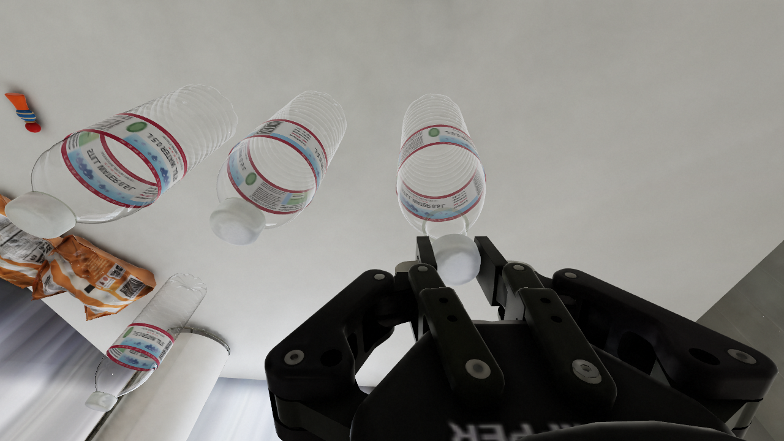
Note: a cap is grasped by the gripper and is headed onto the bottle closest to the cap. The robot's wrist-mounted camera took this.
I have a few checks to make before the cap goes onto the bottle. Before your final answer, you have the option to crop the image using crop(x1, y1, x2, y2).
crop(400, 210, 500, 310)
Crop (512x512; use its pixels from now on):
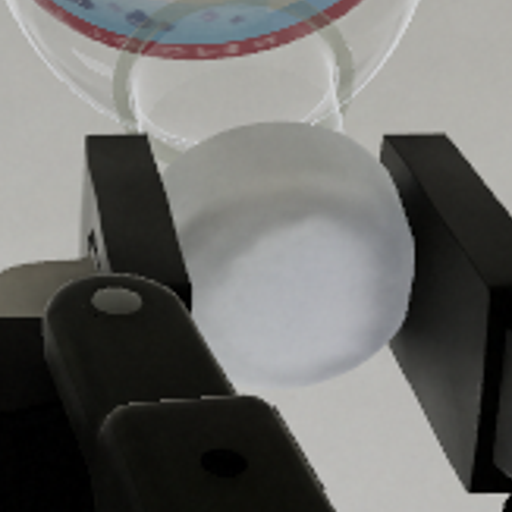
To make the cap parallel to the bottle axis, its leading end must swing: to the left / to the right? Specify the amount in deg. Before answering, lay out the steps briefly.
Leading end at [267, 227]
10 mm back along its center line: [283, 286]
If it were straight, that would be at [277, 295]
The difference has a component of 6.7 px to the right
At about 9.84 px/mm, that's 6.7 / 9.84 = 0.7 mm
Its rear end leans asin(0.7 / 10) = 4° that way, so its leading end points to the left
=> 4° right
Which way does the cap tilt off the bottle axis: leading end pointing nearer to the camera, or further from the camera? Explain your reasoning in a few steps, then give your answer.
Leading end at [267, 227]
10 mm back along its center line: [283, 286]
If it were straight, that would be at [277, 295]
The difference has a component of 7.9 px nearer to the camera
At about 6.71 px/mm, that's 7.9 / 6.71 = 1.2 mm
Its rear end leans asin(1.2 / 10) = 7° that way, so its leading end points further from the camera
=> Further
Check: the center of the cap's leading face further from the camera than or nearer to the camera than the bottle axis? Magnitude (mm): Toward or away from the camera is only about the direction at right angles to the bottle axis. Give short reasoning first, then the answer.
Leading end at [267, 227], bottle at [240, 144]
Gap along the axis ≈ 7.4 mm
Pushed straight on, it lands at [260, 181]
Its miss has a component of 39.0 px further from the camera
Scale that way ≈ 6.67 px/mm
Offset = 39.0 / 6.67 = 5.8 mm
=> 5.8 mm further
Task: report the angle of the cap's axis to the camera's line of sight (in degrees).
38
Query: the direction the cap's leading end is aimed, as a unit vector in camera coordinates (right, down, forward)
[0.01, -0.50, 0.86]
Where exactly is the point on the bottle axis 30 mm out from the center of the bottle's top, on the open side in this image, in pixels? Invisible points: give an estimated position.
[270, 352]
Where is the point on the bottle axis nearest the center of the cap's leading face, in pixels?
[247, 190]
